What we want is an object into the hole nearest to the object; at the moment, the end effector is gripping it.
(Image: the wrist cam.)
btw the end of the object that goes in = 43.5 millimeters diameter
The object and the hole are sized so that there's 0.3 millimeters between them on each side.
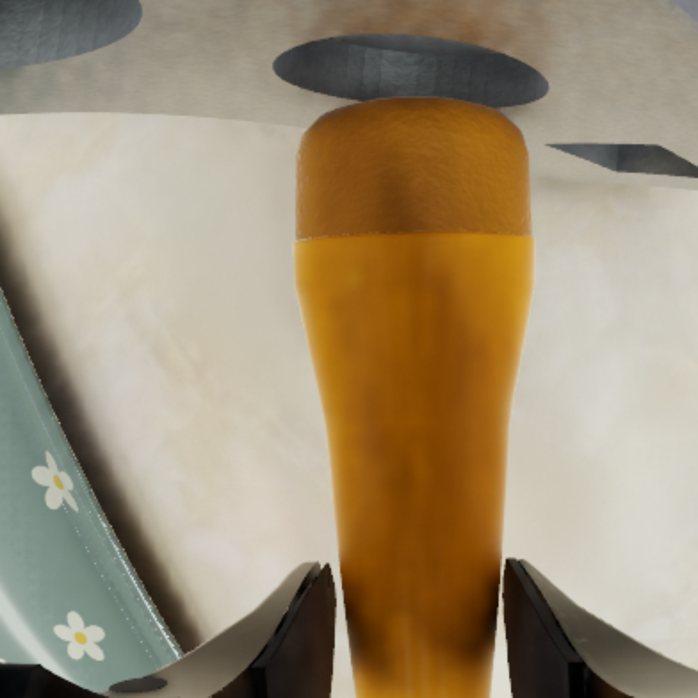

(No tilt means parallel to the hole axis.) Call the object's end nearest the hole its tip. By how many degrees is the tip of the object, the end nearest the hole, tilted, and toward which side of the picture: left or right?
6° to the left

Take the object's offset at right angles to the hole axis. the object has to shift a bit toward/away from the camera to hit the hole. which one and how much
toward, 18 mm
